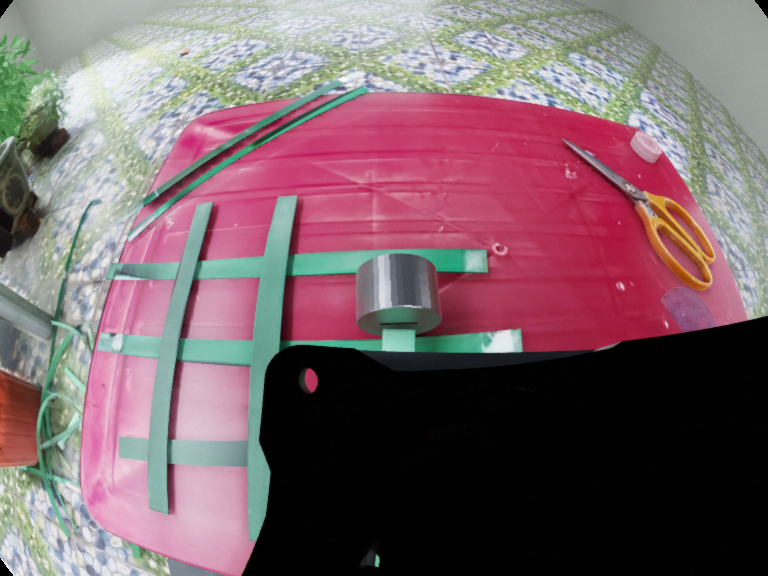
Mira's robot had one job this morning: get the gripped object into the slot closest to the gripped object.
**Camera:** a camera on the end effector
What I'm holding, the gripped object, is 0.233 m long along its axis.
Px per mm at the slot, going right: 2.1
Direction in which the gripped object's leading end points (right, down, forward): [0.03, -0.90, 0.44]
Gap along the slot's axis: 1.5 mm

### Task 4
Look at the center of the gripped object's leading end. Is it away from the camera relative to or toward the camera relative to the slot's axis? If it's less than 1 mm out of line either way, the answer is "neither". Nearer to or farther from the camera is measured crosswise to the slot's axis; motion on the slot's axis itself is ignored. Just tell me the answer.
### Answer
Away
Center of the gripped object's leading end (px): (399, 329)
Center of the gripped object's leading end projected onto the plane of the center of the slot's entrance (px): (398, 326)

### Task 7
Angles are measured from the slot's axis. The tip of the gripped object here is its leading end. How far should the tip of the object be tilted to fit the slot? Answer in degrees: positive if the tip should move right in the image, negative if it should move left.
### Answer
-3.8°
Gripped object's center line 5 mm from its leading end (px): (398, 339)
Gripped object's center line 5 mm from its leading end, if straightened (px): (399, 339)
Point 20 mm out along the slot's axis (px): (401, 364)
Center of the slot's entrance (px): (399, 323)
